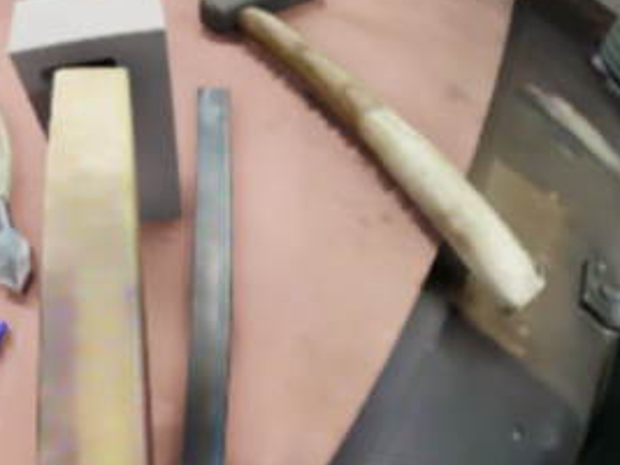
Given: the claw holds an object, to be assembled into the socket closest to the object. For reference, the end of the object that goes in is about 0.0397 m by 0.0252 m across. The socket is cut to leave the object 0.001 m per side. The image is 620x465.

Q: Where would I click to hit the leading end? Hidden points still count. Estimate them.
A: (92, 108)

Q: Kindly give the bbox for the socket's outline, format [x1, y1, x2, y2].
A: [38, 57, 130, 140]

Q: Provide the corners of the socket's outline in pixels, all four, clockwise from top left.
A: (38, 70), (114, 57), (130, 131), (65, 140)

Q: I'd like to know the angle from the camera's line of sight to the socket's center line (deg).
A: 45

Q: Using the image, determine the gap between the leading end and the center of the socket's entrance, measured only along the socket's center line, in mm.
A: 7.7

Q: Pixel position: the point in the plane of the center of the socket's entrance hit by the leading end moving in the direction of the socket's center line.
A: (92, 94)

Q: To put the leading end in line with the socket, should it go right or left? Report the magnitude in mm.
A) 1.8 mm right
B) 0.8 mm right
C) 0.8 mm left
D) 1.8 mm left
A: D

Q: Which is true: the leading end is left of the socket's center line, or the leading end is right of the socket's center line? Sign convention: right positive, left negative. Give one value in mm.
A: 1.8

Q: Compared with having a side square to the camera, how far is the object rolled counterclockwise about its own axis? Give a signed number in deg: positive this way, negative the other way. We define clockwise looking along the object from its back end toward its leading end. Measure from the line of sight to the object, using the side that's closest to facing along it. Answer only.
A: 1

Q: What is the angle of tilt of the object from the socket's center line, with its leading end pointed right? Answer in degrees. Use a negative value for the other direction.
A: 1

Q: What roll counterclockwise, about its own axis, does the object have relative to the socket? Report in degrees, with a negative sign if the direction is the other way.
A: -10

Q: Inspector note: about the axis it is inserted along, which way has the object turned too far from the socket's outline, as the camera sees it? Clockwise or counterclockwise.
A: clockwise

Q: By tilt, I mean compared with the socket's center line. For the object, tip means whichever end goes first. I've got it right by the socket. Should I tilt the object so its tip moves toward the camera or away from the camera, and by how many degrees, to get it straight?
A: Tip toward the camera, 6°

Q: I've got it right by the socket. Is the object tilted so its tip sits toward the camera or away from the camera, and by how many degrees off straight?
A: Tip away from the camera, 6°

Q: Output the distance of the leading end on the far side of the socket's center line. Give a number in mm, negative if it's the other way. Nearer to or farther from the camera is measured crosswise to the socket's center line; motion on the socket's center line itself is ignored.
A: -4.0

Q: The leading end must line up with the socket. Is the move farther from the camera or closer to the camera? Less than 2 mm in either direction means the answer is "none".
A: Farther
